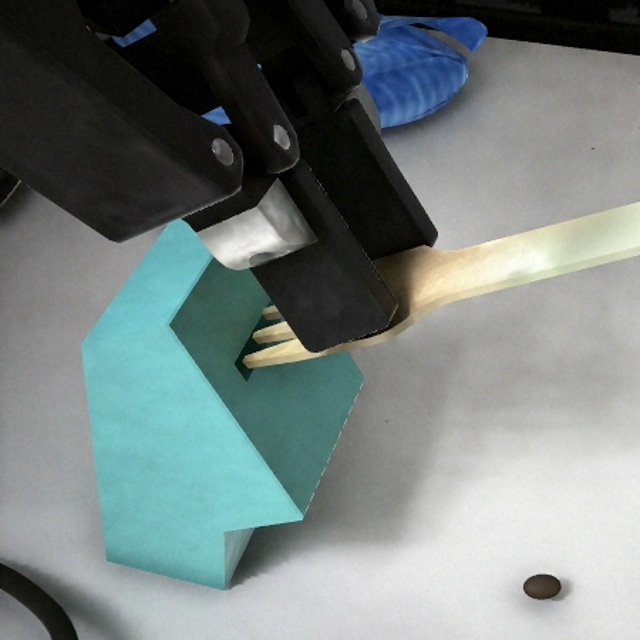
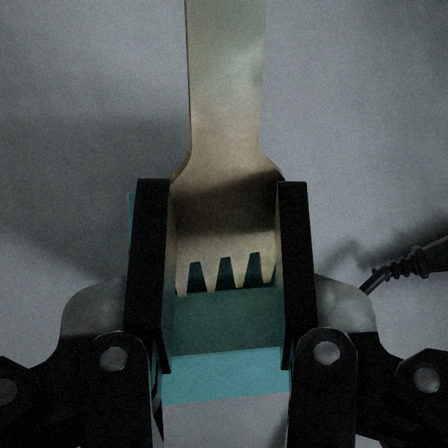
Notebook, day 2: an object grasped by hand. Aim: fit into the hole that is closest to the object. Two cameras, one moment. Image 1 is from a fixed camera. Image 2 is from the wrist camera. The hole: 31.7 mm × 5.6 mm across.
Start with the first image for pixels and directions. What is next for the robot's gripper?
Turn the object 7° clockwise, as seen from its rear end. Shift the object 2.2 mm away from the viewer. Then slide it straight in.

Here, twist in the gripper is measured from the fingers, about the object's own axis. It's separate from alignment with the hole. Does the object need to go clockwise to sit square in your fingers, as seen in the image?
Yes
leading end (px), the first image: (260, 326)
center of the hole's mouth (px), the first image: (265, 328)
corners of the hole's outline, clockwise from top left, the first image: (283, 277), (294, 295), (246, 382), (234, 363)
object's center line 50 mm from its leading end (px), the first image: (449, 276)
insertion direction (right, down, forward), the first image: [-0.91, 0.18, 0.37]
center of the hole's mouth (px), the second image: (218, 282)
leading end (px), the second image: (224, 286)
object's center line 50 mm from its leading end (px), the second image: (224, 146)
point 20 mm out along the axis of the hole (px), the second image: (218, 232)
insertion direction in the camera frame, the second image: [-0.14, 0.63, 0.77]
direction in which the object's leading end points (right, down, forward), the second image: [-0.14, 0.60, 0.79]
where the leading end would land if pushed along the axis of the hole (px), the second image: (224, 287)
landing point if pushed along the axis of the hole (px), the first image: (259, 326)

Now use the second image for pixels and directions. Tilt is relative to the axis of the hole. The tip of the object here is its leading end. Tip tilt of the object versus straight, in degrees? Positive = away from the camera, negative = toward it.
+2°

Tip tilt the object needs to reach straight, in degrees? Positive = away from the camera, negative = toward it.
-2°
